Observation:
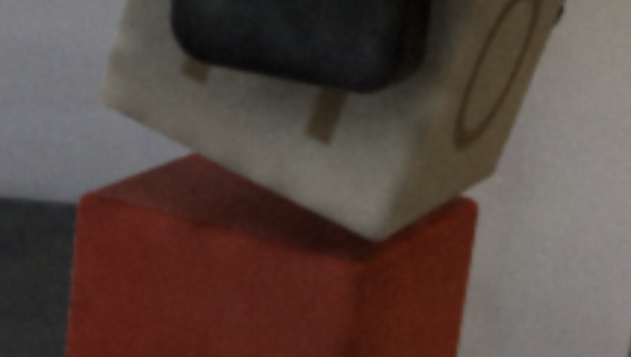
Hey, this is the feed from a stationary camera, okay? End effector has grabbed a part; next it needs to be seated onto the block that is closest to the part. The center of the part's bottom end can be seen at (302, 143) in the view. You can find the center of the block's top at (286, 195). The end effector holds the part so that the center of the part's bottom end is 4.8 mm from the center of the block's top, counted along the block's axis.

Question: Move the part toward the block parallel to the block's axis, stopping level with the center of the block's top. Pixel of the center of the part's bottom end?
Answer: (296, 191)

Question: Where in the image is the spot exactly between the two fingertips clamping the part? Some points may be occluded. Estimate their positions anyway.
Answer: (378, 44)

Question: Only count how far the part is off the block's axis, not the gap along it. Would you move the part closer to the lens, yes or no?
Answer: Yes

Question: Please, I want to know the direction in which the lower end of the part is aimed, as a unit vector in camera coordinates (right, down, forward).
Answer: [-0.32, 0.86, 0.40]

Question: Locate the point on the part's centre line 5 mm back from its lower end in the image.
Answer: (318, 96)

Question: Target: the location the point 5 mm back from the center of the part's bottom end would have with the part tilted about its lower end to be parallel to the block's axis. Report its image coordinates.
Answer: (308, 93)

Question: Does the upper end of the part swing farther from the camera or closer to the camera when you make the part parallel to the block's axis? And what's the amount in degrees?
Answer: 5 deg farther

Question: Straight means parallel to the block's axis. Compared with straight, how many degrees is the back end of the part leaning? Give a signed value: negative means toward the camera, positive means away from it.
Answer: -5°

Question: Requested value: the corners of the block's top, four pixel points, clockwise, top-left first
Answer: (71, 191), (224, 135), (485, 198), (363, 267)

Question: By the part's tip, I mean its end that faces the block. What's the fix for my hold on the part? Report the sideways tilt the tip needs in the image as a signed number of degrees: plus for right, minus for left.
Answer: 12°

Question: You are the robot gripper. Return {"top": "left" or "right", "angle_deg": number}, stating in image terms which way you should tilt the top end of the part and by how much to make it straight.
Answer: {"top": "left", "angle_deg": 12}

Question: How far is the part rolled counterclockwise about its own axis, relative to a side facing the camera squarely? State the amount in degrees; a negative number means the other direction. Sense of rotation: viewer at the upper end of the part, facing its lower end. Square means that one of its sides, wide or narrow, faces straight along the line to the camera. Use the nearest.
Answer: -19

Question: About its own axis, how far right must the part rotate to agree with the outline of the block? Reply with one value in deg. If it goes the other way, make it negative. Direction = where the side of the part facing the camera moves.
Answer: -1
